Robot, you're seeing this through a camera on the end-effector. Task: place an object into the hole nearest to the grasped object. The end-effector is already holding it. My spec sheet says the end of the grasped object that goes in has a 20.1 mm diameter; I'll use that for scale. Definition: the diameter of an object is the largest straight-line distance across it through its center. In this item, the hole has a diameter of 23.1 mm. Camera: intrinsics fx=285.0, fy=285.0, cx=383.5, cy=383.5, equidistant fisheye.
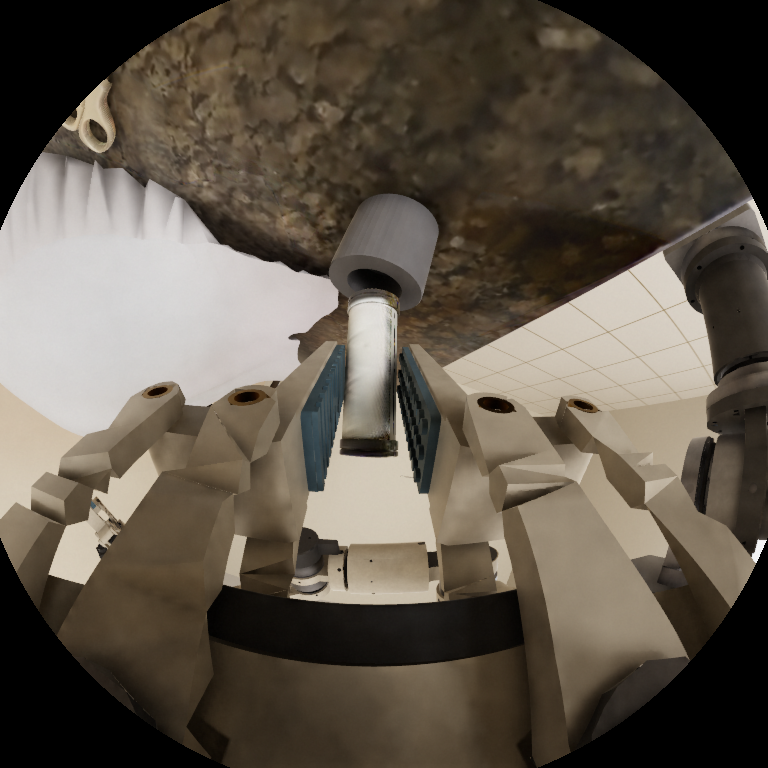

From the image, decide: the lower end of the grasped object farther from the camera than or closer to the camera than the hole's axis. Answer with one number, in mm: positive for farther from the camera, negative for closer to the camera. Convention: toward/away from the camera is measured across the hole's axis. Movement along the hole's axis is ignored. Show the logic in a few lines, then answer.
Leading end at (374, 301), hole at (374, 286)
Gap along the axis ≈ 7.1 mm
Pushed straight in, it lands at (379, 287)
Its miss has a component of 1.0 px closer to the camera
Scale that way ≈ 1.27 px/mm
Offset = 1.0 / 1.27 = 0.8 mm
Answer: -0.8
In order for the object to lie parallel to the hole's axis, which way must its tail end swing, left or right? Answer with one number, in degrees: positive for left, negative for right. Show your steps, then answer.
Leading end at (374, 301)
50 mm back along its center line: (369, 431)
If it were straight, that would be at (334, 425)
The difference has a component of 35.5 px right
At about 2.89 px/mm, that's 35.5 / 2.89 = 12.3 mm
Its tail end leans asin(12.3 / 50) = 14° that way, so its leading end points left
Answer: 14
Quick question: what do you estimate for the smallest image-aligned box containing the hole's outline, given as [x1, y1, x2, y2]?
[347, 268, 402, 301]
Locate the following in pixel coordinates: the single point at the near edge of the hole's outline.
(379, 271)
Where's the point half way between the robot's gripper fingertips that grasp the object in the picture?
(371, 372)
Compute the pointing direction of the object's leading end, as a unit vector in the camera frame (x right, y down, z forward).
[0.02, -0.97, 0.23]
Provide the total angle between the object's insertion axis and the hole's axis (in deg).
14°
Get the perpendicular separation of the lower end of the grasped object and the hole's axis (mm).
2.1 mm
